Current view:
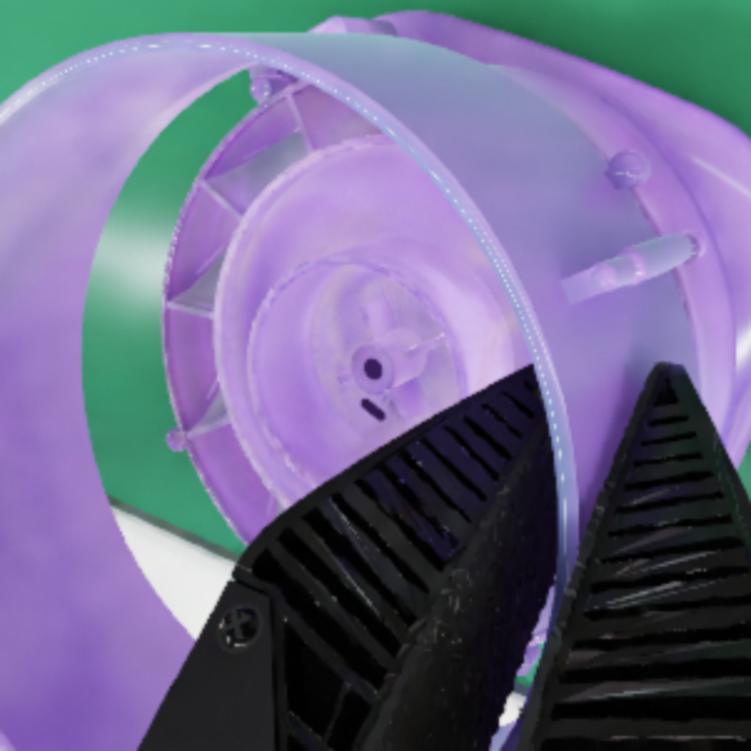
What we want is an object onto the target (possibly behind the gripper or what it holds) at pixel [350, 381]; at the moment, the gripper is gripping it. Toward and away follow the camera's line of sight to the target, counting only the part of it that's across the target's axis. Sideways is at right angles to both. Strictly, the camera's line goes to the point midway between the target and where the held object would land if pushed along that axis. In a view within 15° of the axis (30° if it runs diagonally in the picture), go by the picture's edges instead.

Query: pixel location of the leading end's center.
[339, 387]

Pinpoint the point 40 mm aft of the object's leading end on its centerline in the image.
[202, 440]

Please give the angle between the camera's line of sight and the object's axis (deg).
32 deg

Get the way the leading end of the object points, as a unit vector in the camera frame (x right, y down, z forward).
[0.47, 0.00, 0.88]

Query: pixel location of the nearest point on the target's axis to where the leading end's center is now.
[305, 404]

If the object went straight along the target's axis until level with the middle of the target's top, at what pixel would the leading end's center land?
[382, 364]

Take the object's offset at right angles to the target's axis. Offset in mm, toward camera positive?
8 mm

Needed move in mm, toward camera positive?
-8 mm

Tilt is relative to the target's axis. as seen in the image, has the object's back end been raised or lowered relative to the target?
it's been raised.

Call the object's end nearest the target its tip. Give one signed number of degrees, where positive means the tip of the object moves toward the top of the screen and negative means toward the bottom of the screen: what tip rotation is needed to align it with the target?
3

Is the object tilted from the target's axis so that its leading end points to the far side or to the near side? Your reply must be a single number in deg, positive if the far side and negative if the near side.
2

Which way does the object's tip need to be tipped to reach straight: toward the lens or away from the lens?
Toward the lens, by 2°.
